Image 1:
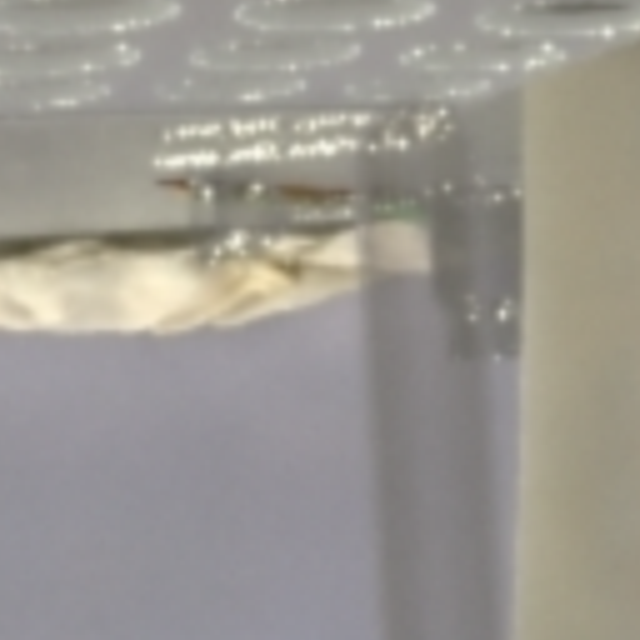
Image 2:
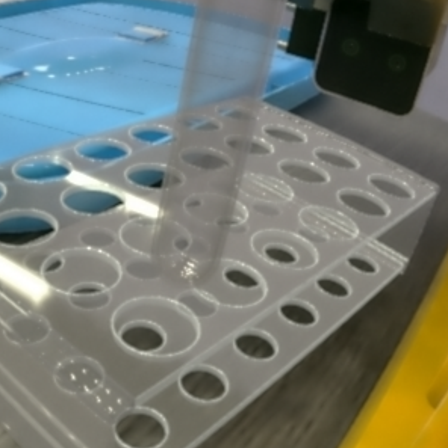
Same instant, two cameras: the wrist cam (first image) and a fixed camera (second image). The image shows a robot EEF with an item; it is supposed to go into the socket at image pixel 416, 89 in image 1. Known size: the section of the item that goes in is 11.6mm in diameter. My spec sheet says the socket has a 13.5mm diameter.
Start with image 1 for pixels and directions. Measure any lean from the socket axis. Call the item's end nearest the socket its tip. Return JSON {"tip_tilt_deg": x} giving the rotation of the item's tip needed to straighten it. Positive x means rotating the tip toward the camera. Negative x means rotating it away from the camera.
{"tip_tilt_deg": 6}
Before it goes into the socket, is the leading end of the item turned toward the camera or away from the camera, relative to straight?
away
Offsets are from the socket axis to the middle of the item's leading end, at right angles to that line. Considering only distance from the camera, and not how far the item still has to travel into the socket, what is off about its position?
It is too close to the camera
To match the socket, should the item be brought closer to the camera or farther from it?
Farther
